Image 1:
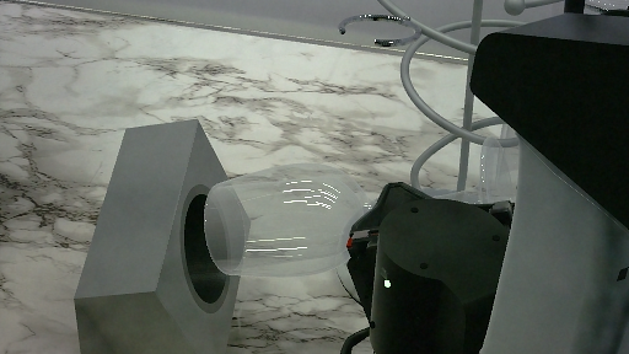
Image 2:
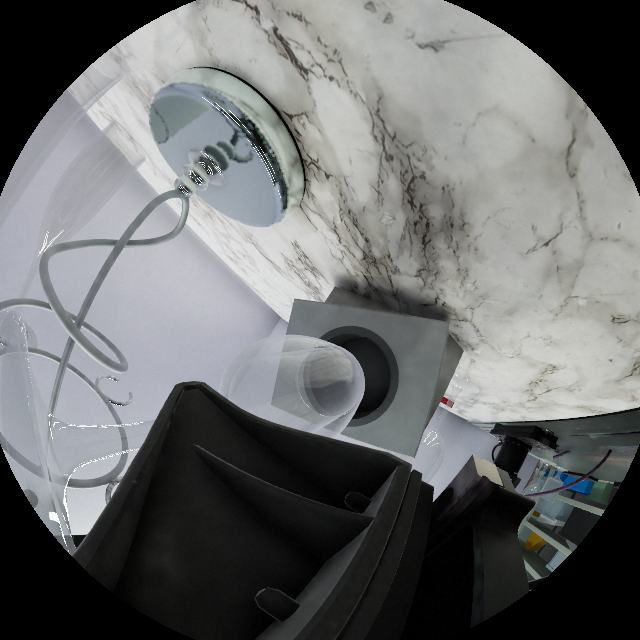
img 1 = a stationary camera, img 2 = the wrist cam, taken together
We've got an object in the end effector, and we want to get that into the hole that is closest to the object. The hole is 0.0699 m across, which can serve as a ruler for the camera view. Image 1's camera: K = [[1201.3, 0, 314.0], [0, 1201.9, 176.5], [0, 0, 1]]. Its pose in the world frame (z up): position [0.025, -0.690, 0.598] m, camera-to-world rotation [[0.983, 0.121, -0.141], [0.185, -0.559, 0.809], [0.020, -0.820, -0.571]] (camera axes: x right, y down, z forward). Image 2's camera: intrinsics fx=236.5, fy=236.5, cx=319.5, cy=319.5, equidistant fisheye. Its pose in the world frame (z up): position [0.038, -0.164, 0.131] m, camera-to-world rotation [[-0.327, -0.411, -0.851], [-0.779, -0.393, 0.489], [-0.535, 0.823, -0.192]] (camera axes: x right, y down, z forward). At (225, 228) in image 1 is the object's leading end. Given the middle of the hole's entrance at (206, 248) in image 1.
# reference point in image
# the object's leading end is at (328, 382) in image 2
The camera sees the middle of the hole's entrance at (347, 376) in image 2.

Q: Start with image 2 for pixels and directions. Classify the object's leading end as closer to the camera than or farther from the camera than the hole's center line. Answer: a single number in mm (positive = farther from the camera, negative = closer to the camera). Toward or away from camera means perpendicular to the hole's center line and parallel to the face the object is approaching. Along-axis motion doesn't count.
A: 11.2
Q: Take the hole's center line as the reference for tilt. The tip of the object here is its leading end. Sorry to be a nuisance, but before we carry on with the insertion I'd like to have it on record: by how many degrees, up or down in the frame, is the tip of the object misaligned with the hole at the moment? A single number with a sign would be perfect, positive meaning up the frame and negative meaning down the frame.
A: +5°
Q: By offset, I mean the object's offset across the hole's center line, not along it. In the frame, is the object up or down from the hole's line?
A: It's down from the line in the frame.
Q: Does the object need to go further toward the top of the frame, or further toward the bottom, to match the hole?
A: Further toward the top
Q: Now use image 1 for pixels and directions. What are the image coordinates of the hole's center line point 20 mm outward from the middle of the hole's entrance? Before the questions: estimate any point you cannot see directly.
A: (235, 245)
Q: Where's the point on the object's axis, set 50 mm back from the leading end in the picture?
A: (297, 220)
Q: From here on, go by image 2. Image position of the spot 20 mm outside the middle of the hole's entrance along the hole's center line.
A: (337, 378)
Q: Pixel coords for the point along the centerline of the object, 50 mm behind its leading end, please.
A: (292, 394)
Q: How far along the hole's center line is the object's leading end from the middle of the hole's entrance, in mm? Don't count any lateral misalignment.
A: 13.3 mm
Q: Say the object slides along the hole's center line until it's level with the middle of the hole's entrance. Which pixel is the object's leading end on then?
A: (335, 381)
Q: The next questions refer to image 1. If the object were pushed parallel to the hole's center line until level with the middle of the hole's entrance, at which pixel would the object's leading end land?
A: (205, 230)
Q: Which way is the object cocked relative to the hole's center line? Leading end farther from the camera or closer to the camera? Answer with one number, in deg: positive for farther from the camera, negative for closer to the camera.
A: 5
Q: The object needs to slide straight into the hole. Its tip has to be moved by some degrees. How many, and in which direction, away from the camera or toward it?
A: 5 degrees, toward the camera.
